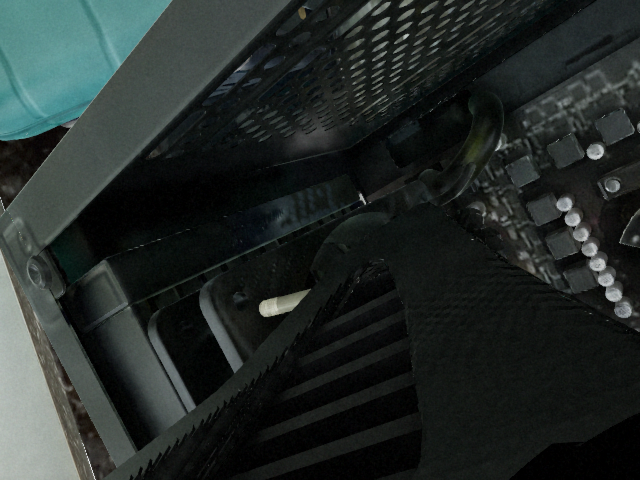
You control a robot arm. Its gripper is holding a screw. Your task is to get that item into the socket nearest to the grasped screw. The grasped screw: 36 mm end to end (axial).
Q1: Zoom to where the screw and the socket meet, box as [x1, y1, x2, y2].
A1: [210, 230, 340, 360]
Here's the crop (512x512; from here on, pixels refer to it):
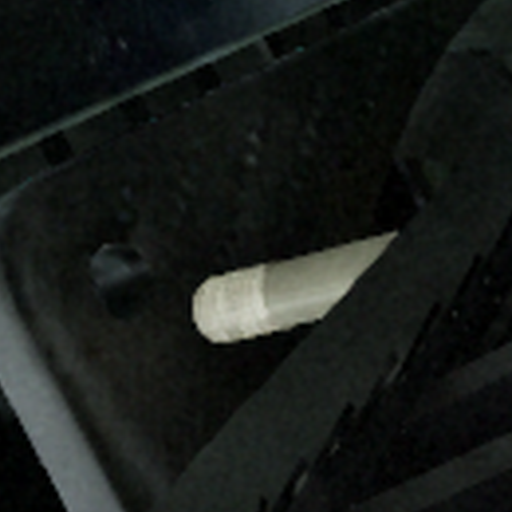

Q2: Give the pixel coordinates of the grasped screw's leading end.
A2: (216,310)

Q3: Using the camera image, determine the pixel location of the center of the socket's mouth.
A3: (122,282)

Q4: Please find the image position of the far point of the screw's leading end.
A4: (241,298)

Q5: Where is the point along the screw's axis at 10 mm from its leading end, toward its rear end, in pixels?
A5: (324,284)

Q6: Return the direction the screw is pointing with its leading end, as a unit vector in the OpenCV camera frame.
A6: [-0.61, 0.23, 0.75]

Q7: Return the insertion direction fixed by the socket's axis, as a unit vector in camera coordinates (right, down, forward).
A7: [-0.71, 0.40, 0.58]

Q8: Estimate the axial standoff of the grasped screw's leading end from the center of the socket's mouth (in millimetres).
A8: 2.8 mm

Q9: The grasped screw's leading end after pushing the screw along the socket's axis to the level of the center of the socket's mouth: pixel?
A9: (182,327)

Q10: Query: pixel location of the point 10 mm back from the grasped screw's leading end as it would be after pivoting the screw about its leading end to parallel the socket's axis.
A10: (344,247)

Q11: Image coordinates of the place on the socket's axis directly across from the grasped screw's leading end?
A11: (155,264)

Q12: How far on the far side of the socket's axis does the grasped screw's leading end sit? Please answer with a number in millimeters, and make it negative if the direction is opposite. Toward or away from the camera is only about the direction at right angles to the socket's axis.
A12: 2.5

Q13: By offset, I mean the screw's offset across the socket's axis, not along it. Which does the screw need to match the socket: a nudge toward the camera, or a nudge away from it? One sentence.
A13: It needs a nudge toward the camera.

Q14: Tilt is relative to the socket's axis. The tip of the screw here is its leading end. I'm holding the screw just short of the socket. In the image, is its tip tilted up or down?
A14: Up

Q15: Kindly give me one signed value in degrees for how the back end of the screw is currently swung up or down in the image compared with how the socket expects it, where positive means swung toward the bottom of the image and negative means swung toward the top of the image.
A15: +6°

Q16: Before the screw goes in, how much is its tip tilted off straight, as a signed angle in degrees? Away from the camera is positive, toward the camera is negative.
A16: +13°

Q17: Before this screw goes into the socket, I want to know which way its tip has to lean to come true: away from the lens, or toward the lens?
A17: Toward the lens
